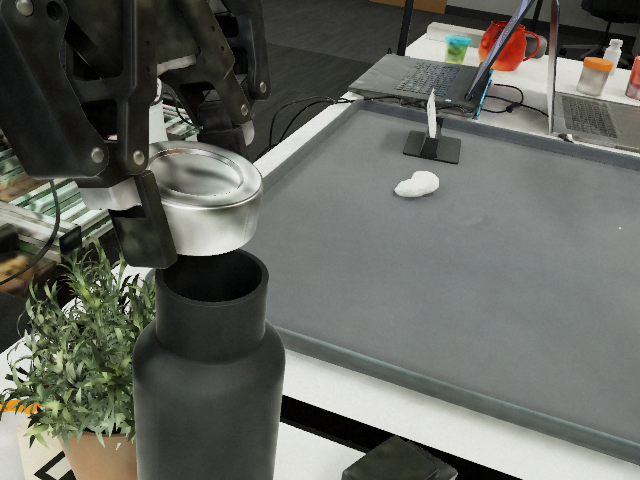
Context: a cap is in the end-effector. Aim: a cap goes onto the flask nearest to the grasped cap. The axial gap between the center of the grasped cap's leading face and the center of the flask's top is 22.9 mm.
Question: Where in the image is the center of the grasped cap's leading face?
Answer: (189, 217)
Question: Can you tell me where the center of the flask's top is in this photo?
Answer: (212, 272)
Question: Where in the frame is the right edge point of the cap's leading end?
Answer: (256, 224)
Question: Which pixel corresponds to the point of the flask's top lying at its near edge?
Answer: (213, 306)
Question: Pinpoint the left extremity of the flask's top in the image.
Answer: (154, 272)
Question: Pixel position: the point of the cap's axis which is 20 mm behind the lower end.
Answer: (195, 176)
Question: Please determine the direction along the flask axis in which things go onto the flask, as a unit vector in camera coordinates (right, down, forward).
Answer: [-0.11, 0.86, 0.49]
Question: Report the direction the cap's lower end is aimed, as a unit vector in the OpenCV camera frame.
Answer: [-0.22, 0.82, 0.53]
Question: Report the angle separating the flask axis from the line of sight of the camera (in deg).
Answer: 57 degrees
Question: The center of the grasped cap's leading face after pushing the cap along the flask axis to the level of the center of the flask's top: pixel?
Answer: (189, 262)
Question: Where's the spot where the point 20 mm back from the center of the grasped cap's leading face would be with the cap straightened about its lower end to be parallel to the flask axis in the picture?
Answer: (190, 174)
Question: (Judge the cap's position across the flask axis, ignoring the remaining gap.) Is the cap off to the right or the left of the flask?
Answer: It's off to the left.
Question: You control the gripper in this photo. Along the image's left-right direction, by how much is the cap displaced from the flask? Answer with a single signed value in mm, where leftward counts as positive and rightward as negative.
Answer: +10 mm
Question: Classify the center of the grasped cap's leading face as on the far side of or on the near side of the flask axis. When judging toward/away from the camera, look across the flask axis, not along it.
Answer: far side
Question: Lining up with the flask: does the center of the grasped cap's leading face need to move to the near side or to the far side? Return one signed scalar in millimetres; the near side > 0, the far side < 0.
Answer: 8
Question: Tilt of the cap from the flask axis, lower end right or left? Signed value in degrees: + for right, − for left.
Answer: -6
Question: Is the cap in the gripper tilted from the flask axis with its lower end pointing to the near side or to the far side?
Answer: far side
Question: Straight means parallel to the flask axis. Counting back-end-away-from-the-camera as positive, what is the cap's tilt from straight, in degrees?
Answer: -4 degrees
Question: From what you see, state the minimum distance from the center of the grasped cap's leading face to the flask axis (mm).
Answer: 13 mm
